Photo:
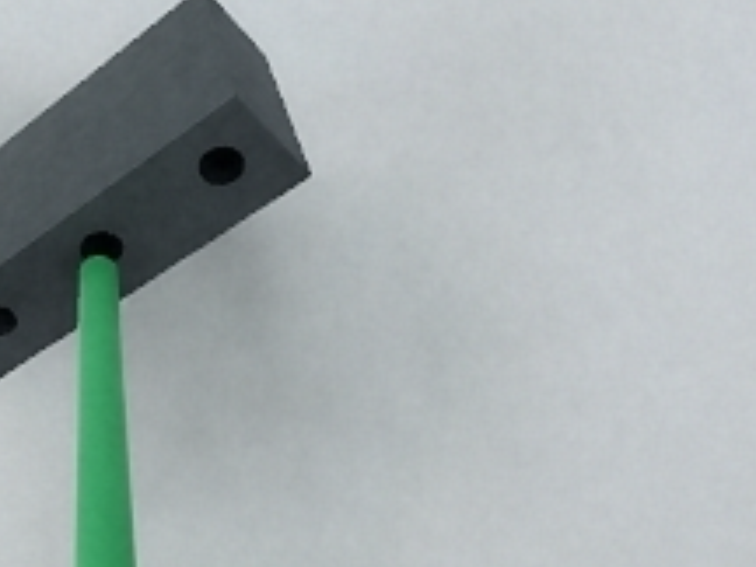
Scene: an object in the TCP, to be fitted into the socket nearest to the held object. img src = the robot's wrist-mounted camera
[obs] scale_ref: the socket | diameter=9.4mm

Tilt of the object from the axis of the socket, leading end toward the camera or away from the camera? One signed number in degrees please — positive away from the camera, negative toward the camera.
12

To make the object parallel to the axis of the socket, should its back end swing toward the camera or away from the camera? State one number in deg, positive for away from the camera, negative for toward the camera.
12

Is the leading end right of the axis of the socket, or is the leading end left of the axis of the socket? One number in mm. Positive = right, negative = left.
-0.8

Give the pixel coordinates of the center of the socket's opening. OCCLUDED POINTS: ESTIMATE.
x=101, y=248

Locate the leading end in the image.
x=98, y=272

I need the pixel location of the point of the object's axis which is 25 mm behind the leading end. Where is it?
x=100, y=341

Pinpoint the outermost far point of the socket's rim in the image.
x=102, y=265

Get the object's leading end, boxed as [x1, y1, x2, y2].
[79, 255, 117, 288]

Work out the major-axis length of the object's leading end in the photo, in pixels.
38

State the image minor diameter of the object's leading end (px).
33

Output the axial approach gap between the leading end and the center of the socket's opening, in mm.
6.5

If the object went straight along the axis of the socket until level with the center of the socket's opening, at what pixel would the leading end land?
x=98, y=252

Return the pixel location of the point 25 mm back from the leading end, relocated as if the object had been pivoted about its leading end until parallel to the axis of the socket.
x=100, y=364

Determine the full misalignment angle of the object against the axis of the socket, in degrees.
12
